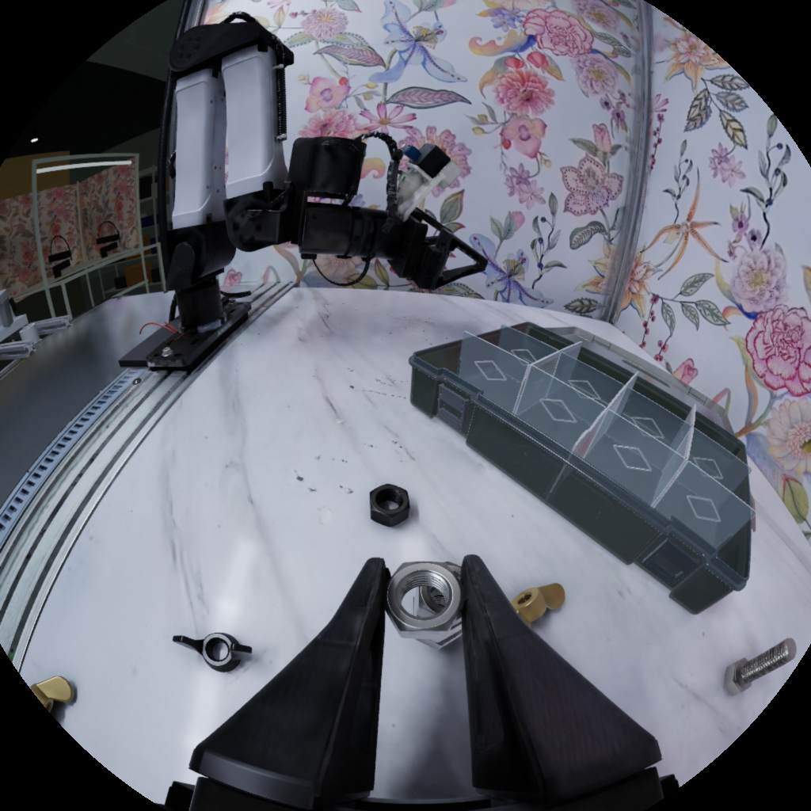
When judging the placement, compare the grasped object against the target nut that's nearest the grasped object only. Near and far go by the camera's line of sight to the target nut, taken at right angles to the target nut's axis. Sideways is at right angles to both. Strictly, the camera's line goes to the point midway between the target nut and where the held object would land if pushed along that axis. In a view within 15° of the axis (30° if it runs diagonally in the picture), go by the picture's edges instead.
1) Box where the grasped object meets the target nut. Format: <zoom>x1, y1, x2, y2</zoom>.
<zoom>300, 450, 550, 700</zoom>
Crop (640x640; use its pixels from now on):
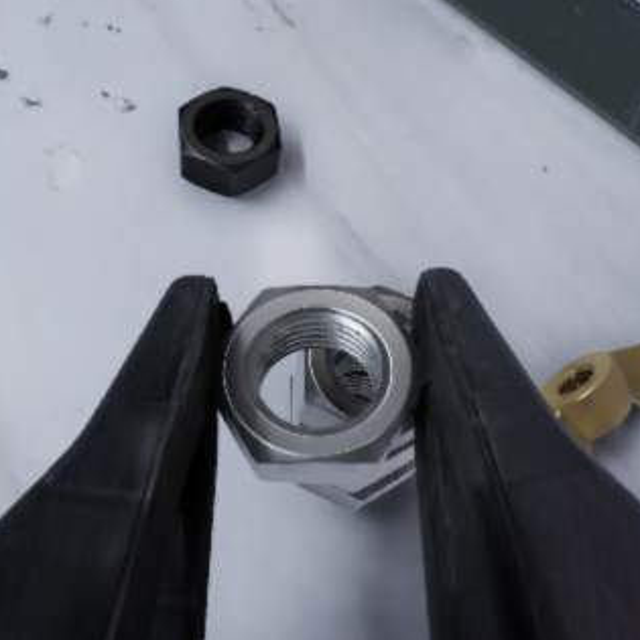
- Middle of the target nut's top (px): (383, 355)
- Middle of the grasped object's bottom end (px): (316, 400)
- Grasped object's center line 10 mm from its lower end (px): (317, 374)
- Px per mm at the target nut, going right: 6.7
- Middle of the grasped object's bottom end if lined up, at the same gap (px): (398, 326)
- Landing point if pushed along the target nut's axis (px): (306, 424)
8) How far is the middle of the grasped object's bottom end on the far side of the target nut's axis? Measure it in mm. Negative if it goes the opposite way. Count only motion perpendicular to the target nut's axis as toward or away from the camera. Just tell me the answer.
-15
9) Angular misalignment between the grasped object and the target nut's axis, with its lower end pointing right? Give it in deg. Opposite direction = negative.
+5.5
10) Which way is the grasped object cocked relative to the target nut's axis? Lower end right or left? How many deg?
Right, 5.5°
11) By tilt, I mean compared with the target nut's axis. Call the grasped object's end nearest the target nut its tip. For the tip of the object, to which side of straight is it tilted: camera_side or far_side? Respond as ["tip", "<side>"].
["tip", "far_side"]
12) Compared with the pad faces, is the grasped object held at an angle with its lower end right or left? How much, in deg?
Left, 0.5°
